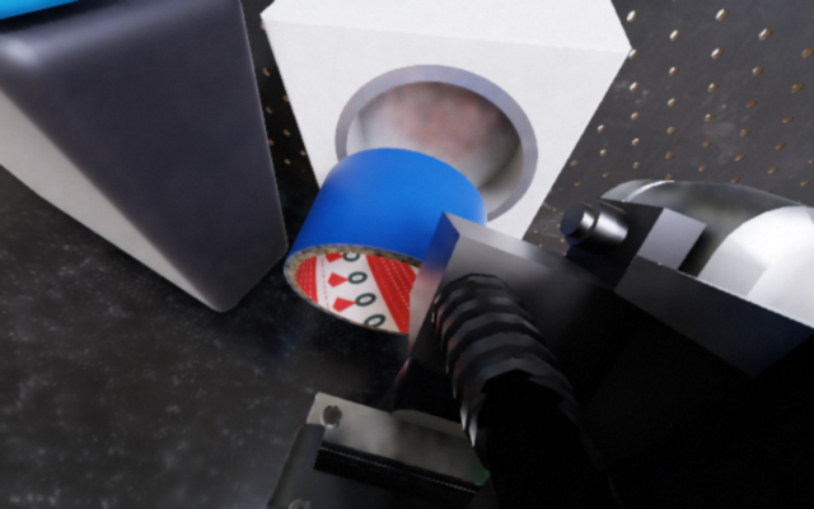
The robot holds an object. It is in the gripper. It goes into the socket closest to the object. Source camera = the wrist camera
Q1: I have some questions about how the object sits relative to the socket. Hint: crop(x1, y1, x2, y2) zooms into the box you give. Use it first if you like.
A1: crop(240, 30, 610, 400)
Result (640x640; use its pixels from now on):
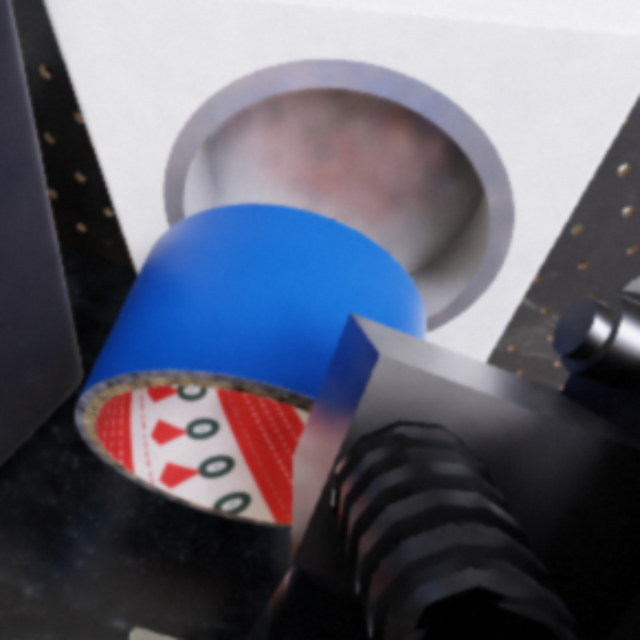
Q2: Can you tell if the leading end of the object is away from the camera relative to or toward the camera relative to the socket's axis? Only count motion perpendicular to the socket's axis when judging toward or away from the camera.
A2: Away
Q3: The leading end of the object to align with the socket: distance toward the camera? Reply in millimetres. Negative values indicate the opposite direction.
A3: 18.6
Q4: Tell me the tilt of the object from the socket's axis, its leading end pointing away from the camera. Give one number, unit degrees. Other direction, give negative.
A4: 1
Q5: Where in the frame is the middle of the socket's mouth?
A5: [329, 241]
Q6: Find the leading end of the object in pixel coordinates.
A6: [281, 322]
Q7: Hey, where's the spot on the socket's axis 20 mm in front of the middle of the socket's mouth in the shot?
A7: [318, 294]
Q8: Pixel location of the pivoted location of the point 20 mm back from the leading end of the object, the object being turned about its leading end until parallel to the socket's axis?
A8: [267, 378]
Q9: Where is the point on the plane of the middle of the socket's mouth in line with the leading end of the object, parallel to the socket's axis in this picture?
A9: [291, 280]
